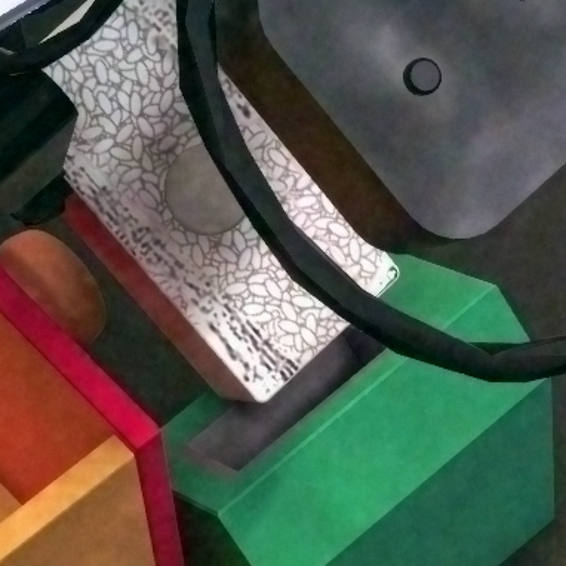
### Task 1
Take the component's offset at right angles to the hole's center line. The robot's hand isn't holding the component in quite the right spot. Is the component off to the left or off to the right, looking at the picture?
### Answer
It's off to the right.
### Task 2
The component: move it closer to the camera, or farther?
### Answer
Closer
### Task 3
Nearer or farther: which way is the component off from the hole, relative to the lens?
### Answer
Farther
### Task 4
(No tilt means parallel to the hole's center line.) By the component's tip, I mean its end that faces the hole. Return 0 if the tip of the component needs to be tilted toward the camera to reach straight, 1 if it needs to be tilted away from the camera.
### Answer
1
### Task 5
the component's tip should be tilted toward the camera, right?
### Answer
no
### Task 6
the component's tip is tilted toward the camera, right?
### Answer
yes
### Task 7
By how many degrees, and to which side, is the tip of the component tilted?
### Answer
7° to the right
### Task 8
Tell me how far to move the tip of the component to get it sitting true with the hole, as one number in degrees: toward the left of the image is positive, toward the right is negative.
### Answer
7°
